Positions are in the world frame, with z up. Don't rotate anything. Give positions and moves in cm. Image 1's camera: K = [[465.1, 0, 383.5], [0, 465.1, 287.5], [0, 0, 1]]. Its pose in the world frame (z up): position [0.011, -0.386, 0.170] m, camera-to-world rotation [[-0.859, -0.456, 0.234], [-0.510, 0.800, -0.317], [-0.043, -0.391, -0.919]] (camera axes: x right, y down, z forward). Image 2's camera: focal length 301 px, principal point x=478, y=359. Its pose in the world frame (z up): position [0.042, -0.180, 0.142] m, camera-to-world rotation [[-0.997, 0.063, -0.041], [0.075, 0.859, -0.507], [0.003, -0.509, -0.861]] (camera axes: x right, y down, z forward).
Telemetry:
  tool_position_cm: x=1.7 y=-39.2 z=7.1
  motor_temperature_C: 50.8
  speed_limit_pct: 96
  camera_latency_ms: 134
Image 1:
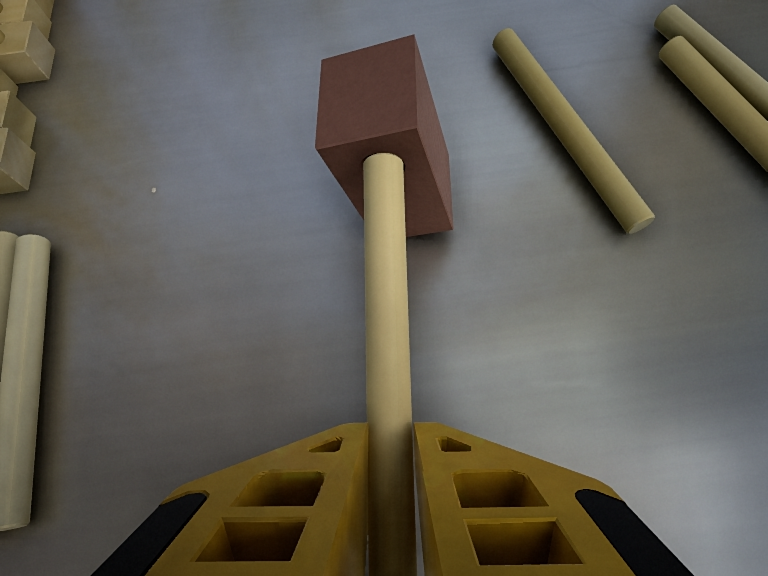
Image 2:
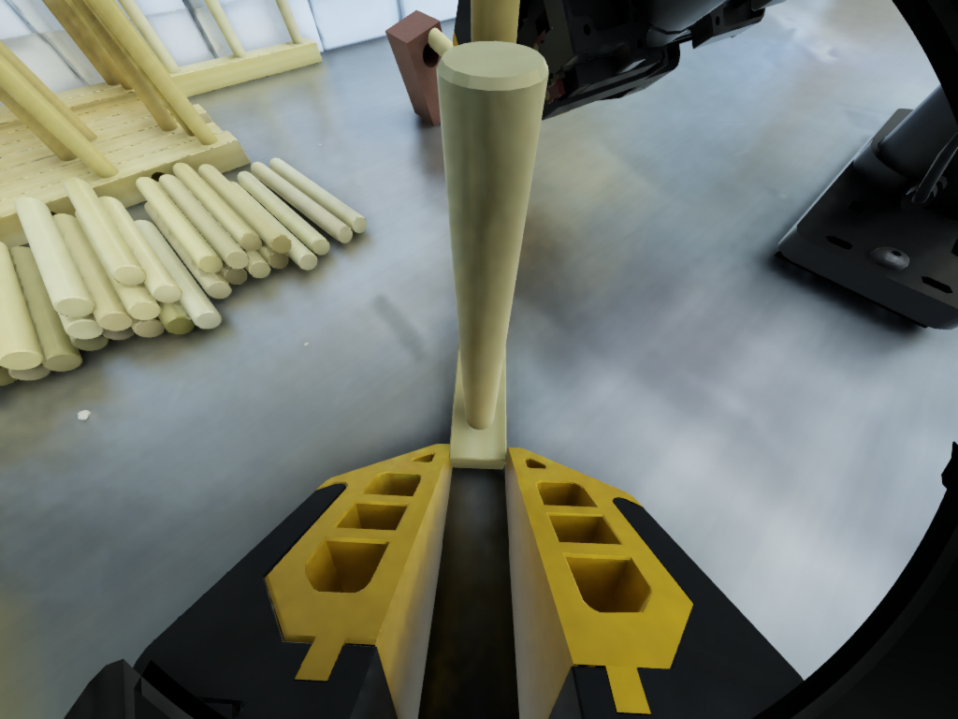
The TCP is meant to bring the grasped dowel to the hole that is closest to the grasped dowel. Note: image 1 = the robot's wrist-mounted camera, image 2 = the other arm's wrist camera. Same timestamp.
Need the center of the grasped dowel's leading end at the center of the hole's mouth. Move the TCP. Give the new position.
x=2.0 y=-39.6 z=6.2
